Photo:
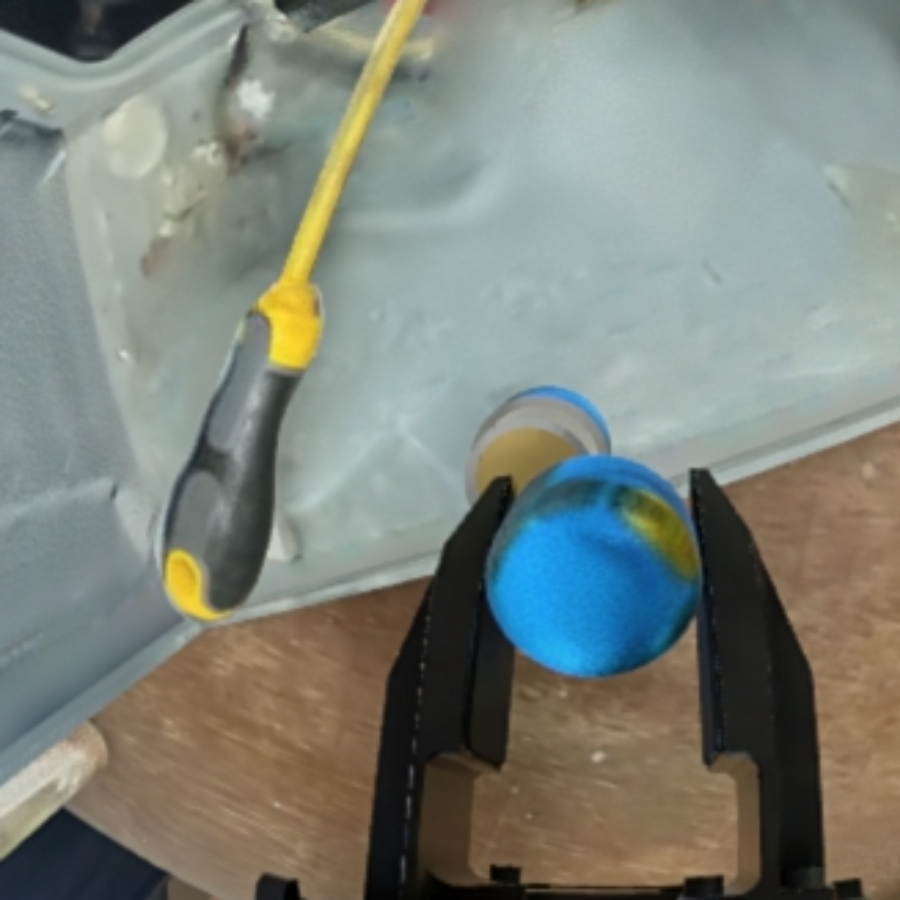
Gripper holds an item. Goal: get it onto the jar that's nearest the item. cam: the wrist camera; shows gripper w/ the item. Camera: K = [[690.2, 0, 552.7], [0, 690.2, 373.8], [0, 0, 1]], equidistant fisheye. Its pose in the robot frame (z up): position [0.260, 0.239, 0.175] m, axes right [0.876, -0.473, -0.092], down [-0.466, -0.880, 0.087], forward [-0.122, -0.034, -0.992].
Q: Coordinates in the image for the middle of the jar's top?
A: [530, 483]

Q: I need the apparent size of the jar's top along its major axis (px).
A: 135

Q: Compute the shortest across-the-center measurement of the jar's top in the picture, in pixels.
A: 128

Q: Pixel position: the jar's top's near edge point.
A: [547, 419]

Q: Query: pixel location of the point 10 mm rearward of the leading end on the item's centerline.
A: [595, 568]

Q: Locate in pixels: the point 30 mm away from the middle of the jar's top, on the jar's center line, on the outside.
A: [506, 529]

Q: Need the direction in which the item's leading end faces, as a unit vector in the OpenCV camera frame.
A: [0.12, -0.15, 0.98]

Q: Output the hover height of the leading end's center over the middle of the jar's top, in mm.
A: 19

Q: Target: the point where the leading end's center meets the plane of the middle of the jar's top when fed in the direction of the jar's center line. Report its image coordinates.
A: [601, 514]

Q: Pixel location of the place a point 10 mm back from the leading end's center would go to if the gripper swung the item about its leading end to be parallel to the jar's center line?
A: [597, 564]

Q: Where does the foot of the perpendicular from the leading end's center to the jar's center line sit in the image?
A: [516, 510]

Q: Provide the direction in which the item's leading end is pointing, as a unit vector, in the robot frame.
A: [0.05, 0.04, -1.00]

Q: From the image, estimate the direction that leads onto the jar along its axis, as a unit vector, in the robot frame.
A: [0.00, 0.00, -1.00]

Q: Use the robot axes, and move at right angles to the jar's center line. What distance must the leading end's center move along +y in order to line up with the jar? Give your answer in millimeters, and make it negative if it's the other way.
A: +12

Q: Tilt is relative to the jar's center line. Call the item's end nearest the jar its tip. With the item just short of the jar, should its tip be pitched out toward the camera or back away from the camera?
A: Back away from the camera

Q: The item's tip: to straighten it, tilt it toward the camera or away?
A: Away, by 4°.

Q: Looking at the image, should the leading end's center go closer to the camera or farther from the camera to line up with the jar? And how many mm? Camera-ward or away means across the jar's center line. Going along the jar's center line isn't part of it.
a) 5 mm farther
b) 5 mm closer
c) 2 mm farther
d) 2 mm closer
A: d

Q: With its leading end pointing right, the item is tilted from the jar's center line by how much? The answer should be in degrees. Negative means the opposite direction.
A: +1

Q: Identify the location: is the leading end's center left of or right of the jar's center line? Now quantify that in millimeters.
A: 15 mm right
